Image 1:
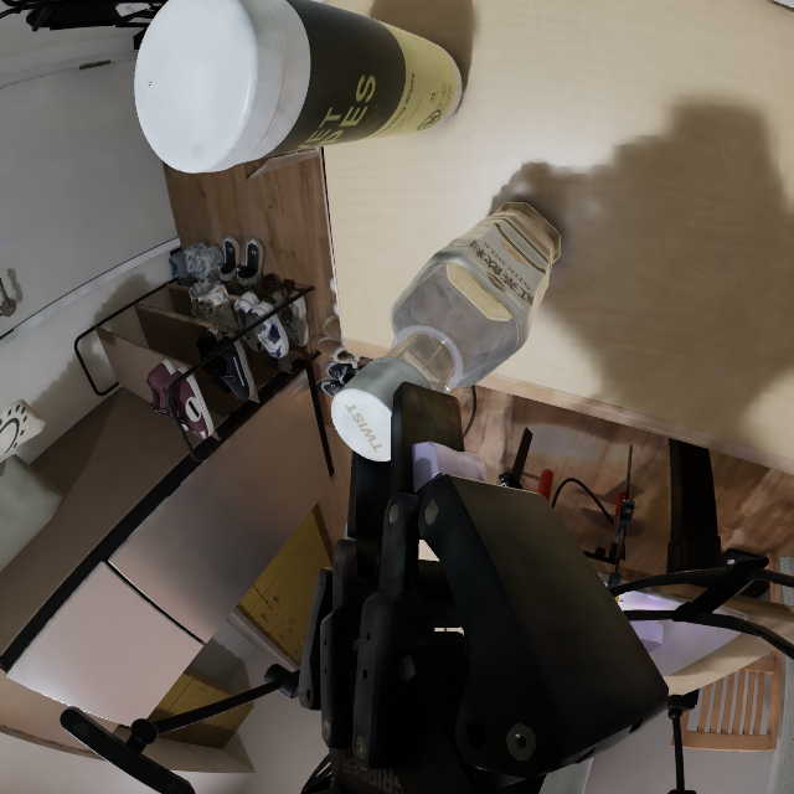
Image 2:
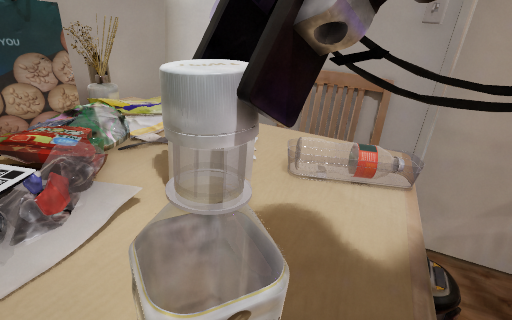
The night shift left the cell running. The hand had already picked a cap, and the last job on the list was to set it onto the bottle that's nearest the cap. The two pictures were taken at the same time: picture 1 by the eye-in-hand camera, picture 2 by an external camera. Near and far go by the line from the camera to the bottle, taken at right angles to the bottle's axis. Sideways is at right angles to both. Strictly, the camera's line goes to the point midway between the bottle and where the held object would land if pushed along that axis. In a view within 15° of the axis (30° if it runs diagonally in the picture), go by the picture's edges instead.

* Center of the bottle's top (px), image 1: [403, 388]
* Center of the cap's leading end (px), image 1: [397, 395]
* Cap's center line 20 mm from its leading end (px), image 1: [367, 425]
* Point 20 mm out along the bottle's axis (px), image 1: [377, 421]
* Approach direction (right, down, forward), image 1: [0.45, -0.57, 0.69]
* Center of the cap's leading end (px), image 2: [212, 130]
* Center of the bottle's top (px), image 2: [210, 137]
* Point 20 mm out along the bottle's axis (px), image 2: [212, 79]
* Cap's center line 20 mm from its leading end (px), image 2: [208, 70]
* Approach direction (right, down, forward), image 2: [-0.09, 0.91, 0.40]
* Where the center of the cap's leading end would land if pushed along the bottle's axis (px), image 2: [212, 138]
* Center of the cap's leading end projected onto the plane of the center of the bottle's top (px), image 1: [401, 390]
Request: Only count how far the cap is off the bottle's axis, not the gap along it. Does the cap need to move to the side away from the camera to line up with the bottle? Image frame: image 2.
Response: Yes
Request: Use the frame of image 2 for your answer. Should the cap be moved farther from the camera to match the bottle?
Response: Yes
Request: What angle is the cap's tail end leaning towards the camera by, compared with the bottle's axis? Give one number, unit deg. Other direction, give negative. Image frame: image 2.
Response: +1
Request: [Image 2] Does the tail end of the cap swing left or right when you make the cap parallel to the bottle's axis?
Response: Right
